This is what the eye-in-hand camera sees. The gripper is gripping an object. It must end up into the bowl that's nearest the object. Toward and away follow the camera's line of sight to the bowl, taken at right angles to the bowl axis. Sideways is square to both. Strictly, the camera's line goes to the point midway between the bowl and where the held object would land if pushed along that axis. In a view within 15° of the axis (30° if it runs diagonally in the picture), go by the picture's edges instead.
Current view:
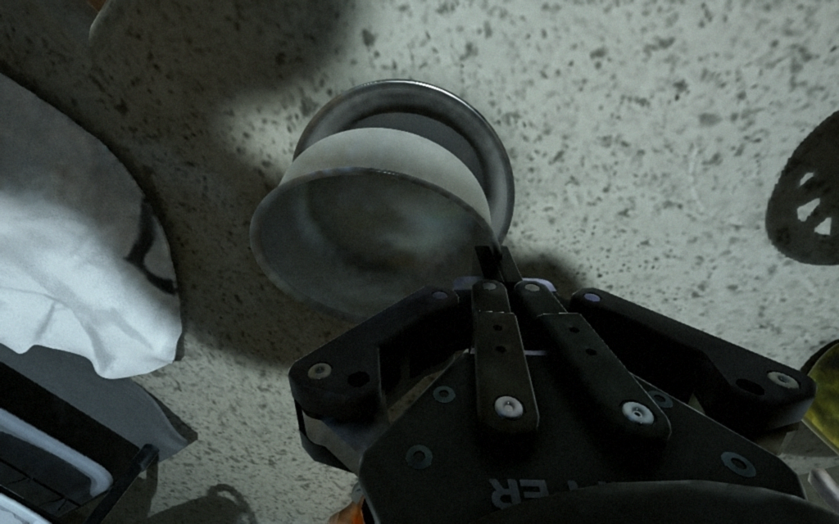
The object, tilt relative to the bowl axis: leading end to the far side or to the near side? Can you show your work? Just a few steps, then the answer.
Leading end at x=388, y=207
30 mm back along its center line: x=380, y=250
If it were straight, that would be at x=377, y=230
The difference has a component of 19.5 px to the far side
At about 1.9 px/mm, that's 19.5 / 1.9 = 10.3 mm
Its back end leans asin(10.3 / 30) = 20° that way, so its leading end points to the near side
Answer: near side
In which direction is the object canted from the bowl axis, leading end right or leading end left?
left
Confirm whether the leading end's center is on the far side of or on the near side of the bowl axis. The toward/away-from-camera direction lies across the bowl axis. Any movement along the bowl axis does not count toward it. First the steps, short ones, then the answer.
Leading end at x=388, y=207, bowl at x=399, y=205
Gap along the axis ≈ 23.6 mm
Pushed straight in, it lands at x=395, y=192
Its miss has a component of 9.3 px to the near side
Scale that way ≈ 1.6 px/mm
Offset = 9.3 / 1.6 = 5.8 mm
Answer: near side
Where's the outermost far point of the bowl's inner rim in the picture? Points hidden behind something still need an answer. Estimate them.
x=364, y=285
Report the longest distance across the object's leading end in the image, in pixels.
177 px
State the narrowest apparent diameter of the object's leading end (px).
130 px
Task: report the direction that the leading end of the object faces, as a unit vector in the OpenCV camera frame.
[0.07, -0.78, 0.62]
